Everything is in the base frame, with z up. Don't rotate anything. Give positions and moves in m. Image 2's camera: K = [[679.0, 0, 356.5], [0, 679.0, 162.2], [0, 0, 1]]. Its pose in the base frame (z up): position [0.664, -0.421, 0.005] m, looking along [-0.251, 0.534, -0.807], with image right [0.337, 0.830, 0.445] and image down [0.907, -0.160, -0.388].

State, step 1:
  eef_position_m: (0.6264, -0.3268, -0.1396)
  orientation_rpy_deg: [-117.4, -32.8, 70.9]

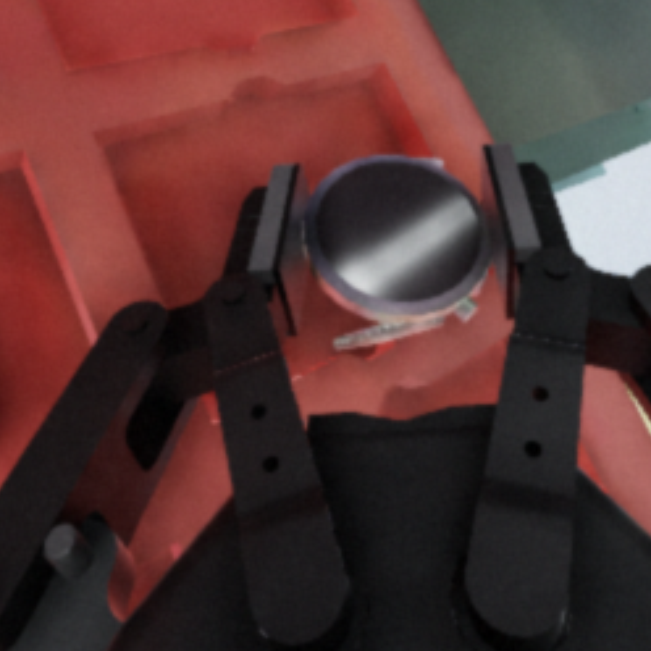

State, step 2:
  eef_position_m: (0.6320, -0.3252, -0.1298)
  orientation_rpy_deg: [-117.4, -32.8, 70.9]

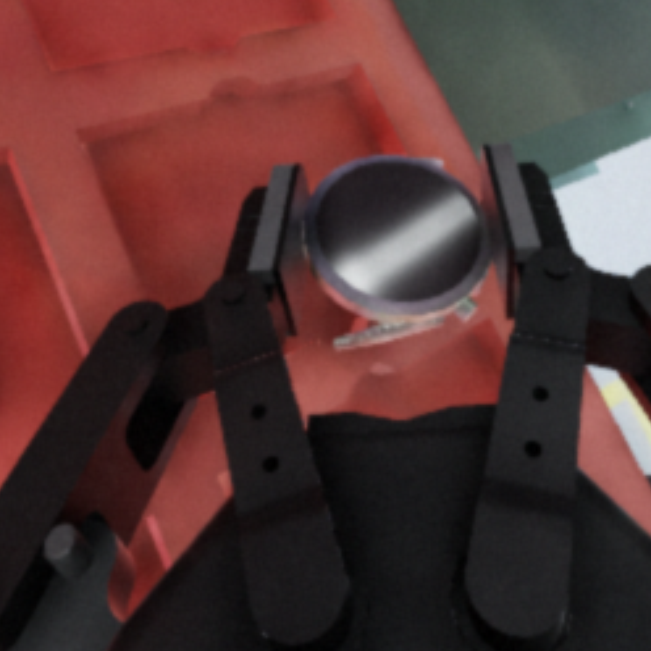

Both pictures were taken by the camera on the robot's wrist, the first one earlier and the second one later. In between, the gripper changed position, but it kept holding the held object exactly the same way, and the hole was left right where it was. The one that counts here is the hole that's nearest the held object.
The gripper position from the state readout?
(0.6320, -0.3252, -0.1298)
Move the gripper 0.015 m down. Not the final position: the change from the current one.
(0.0000, 0.0000, -0.0150)
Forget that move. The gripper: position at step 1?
(0.6264, -0.3268, -0.1396)
